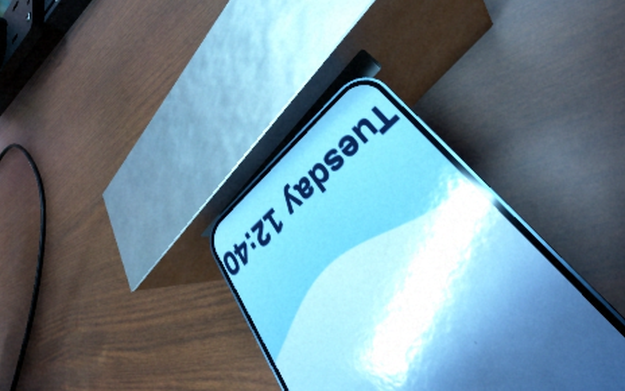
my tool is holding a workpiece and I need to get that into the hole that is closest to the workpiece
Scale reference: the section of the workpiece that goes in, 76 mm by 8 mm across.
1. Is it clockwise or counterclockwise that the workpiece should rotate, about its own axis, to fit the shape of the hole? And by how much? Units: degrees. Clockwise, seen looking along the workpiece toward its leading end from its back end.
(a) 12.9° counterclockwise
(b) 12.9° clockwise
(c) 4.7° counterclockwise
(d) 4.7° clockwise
c

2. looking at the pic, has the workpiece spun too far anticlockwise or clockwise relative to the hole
clockwise

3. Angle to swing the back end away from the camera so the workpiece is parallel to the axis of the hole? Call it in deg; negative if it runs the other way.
-3.4

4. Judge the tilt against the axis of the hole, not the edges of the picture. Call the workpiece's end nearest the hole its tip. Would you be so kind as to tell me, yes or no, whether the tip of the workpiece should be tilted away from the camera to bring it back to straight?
Yes

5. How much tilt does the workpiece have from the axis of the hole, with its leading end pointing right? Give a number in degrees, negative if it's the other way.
-1.8

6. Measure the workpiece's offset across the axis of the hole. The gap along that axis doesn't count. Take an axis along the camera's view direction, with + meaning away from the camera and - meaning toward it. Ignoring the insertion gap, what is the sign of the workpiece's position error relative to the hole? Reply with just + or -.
-

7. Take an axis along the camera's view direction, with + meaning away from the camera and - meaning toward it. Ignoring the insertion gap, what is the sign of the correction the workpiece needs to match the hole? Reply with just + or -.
+

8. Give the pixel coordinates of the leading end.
(281, 159)

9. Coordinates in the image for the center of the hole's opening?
(283, 158)

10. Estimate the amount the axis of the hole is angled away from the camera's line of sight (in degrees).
57.2°

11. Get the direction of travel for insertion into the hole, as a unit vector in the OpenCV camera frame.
[-0.49, -0.72, 0.49]

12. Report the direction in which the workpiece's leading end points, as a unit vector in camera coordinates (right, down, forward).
[-0.53, -0.73, 0.43]

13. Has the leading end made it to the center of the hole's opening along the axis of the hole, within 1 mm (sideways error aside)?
yes

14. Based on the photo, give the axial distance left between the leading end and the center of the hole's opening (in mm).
1 mm
